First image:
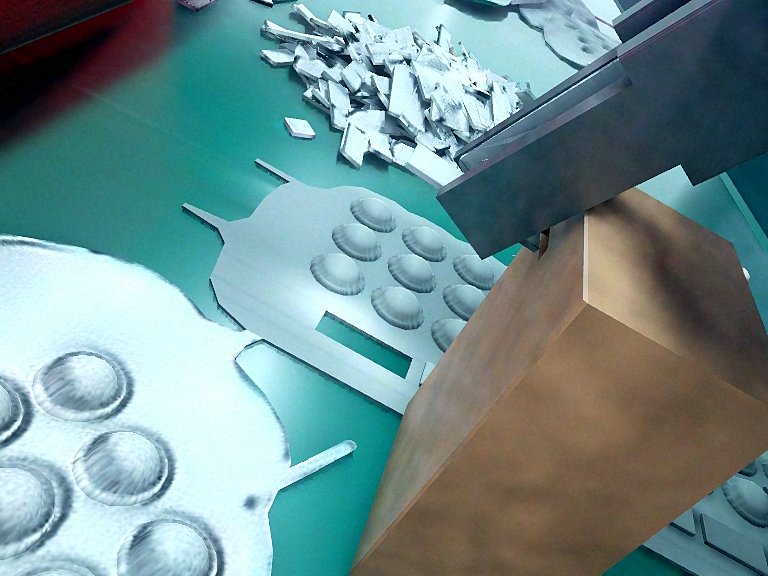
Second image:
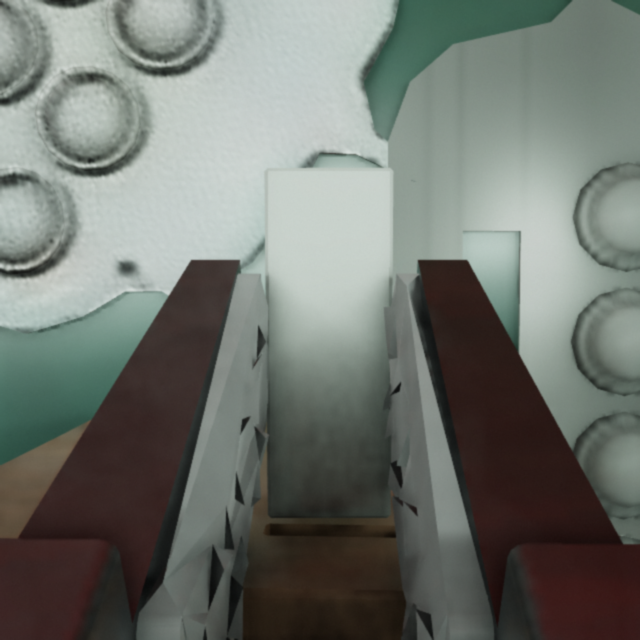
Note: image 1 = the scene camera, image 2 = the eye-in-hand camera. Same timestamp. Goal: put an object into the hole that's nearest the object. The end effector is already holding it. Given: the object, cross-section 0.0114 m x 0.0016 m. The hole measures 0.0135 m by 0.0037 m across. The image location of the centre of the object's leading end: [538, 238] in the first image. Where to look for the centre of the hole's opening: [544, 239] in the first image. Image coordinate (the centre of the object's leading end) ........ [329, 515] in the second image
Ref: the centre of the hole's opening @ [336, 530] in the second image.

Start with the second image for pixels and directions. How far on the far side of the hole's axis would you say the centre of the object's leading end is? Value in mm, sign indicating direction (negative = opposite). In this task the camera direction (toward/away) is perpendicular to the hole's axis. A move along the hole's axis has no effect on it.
0.2
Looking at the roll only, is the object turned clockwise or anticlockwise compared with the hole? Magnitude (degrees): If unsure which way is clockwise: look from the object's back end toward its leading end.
anticlockwise, 1.1°
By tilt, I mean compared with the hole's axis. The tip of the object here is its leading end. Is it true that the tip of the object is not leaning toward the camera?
Yes
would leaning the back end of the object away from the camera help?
yes
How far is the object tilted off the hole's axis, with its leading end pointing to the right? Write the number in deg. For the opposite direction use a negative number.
0.7
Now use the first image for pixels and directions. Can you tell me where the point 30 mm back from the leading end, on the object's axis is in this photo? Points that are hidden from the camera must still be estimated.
[419, 160]
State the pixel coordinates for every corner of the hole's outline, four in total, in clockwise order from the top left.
[551, 219], [547, 248], [537, 261], [541, 232]
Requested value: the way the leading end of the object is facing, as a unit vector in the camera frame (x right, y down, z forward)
[0.84, 0.54, 0.09]
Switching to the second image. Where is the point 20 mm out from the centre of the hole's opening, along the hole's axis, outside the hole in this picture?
[339, 316]
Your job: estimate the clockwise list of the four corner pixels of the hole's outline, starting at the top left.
[266, 523], [407, 525], [411, 537], [262, 535]
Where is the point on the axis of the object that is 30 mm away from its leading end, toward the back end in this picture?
[328, 191]
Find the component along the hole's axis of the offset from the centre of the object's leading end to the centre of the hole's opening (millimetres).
1.3 mm
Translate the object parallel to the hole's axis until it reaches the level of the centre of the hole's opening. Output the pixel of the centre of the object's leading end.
[328, 529]
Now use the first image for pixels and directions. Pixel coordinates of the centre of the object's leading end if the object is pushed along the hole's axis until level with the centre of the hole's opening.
[543, 242]
